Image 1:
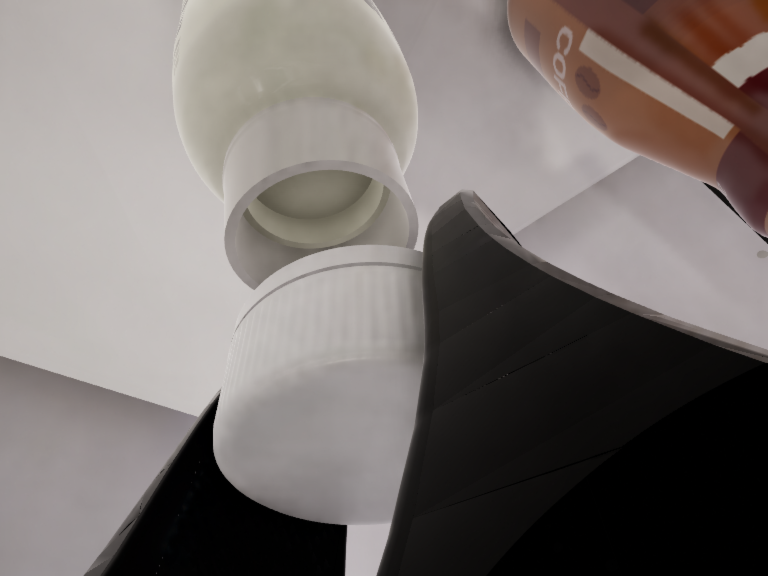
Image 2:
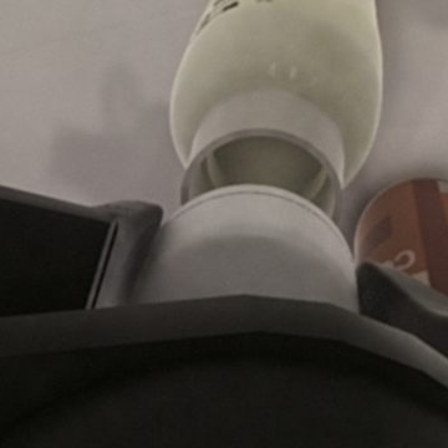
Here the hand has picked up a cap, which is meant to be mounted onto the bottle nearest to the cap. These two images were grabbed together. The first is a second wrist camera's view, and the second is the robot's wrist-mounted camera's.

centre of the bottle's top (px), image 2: [261, 200]
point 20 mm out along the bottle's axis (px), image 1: [342, 335]
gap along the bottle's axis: 22 mm
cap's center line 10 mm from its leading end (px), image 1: [370, 407]
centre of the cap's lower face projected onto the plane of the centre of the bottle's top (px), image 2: [259, 218]
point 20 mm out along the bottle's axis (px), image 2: [252, 260]
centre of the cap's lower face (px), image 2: [248, 286]
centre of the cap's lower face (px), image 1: [368, 351]
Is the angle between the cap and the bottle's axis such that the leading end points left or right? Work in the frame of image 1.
right
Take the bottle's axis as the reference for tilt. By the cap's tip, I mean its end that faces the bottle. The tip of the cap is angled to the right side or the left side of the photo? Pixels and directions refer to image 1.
It is angled to the right side.
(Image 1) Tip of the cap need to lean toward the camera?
Yes
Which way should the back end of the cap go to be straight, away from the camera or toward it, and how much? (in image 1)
Away from the camera, 9 degrees.
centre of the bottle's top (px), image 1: [325, 243]
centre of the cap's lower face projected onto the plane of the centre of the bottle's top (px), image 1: [345, 252]
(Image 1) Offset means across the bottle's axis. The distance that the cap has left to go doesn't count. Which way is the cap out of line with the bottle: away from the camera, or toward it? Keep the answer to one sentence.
It is out of line away from the camera.
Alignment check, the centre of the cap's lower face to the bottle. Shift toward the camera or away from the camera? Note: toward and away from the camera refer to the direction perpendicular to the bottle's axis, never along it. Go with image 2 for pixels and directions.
toward
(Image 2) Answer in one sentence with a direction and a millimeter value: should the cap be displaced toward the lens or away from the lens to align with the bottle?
It should be displaced 4 mm toward the lens.
